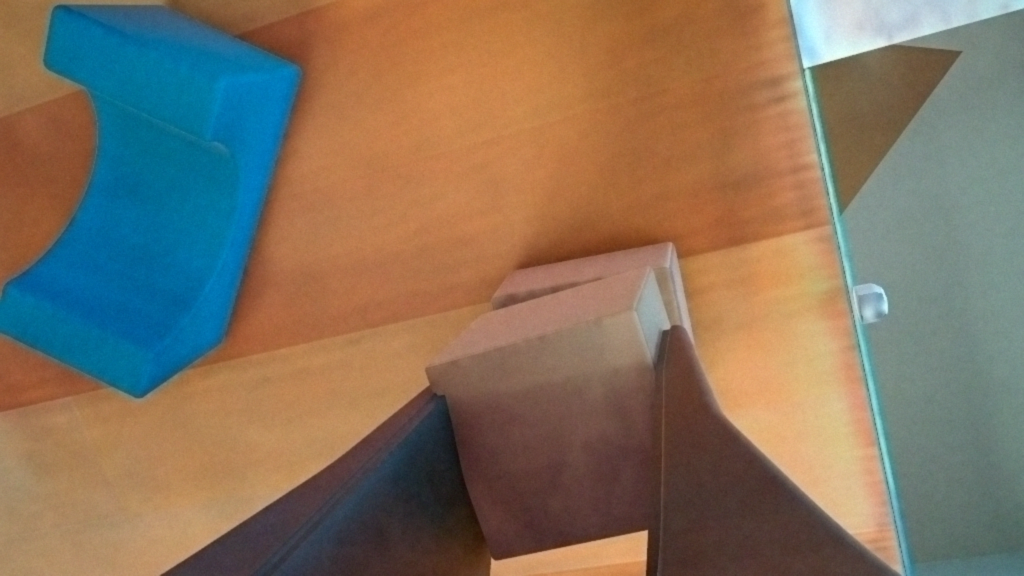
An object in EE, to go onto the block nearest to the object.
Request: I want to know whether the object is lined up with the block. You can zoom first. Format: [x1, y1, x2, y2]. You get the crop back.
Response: [350, 156, 770, 576]
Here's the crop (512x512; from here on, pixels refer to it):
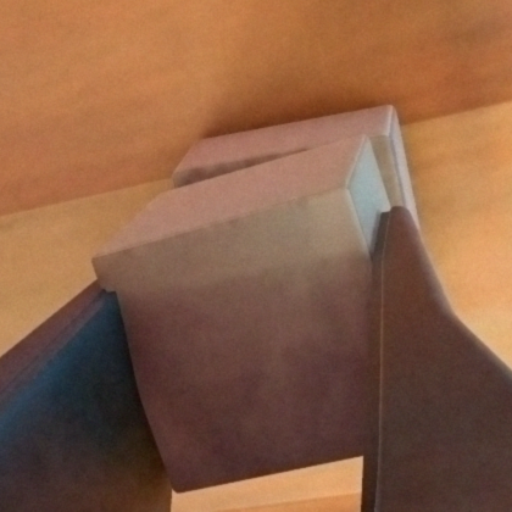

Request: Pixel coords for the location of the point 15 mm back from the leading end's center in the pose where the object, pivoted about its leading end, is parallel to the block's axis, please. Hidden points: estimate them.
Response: (278, 315)

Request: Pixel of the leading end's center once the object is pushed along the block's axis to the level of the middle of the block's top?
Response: (296, 253)

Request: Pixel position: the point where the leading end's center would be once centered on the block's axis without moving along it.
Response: (296, 264)

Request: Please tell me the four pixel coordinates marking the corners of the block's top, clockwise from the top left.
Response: (167, 171), (392, 131), (433, 334), (217, 361)

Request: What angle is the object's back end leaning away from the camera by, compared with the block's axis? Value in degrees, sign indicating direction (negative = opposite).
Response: -5.4

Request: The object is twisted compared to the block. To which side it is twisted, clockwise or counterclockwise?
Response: Counterclockwise

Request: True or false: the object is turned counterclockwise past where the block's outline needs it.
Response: True

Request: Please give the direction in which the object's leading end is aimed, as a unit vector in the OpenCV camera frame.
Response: [0.22, -0.21, 0.95]

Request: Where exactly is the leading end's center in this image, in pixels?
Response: (293, 265)

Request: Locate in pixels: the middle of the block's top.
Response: (300, 252)

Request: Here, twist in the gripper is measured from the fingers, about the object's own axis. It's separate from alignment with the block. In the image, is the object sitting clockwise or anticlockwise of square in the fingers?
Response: anticlockwise

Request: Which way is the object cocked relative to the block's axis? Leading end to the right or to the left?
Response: right

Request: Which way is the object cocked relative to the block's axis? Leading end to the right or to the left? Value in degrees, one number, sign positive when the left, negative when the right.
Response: -2.3
